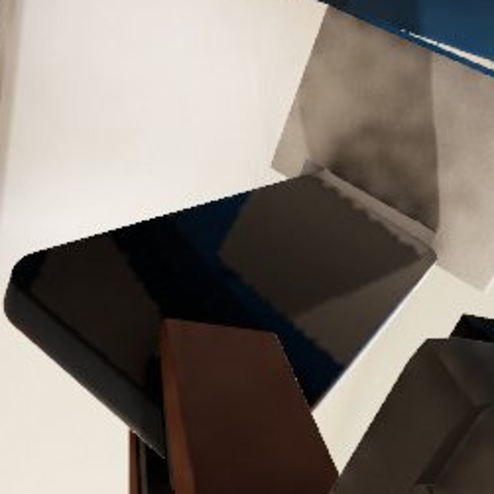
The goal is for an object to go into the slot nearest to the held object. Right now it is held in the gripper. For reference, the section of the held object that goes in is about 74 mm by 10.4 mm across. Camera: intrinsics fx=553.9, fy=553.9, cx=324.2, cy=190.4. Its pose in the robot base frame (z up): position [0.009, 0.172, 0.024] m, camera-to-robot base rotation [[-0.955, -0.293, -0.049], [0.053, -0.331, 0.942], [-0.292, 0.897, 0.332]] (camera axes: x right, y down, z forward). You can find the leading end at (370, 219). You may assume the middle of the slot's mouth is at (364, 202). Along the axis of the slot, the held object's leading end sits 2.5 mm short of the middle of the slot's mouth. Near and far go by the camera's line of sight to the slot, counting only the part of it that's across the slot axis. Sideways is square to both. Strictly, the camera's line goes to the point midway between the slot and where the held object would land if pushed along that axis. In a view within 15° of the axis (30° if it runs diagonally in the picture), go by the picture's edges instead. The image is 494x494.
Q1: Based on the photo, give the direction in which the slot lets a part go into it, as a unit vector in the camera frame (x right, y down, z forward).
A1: [0.47, -0.17, 0.87]

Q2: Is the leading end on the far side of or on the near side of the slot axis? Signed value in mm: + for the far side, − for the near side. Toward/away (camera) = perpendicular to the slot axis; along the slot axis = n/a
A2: -0.3

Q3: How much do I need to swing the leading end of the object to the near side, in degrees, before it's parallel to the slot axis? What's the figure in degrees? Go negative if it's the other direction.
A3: 4.4

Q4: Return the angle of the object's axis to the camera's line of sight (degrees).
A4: 22.3

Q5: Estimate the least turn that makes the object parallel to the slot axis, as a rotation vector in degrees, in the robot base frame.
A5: [-2, -1, 4]

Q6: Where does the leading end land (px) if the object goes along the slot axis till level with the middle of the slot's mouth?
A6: (372, 218)

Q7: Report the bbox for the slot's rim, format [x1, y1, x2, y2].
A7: [298, 157, 437, 251]

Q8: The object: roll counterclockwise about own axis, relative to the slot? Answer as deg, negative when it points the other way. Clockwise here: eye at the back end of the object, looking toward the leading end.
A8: -3.5

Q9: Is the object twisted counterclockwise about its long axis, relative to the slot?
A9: no

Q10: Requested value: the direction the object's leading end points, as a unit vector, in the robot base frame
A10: [-0.38, 0.92, 0.05]

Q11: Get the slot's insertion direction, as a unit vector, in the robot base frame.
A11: [-0.44, 0.90, 0.00]

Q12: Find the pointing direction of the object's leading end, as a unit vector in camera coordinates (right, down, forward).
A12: [0.40, -0.15, 0.90]
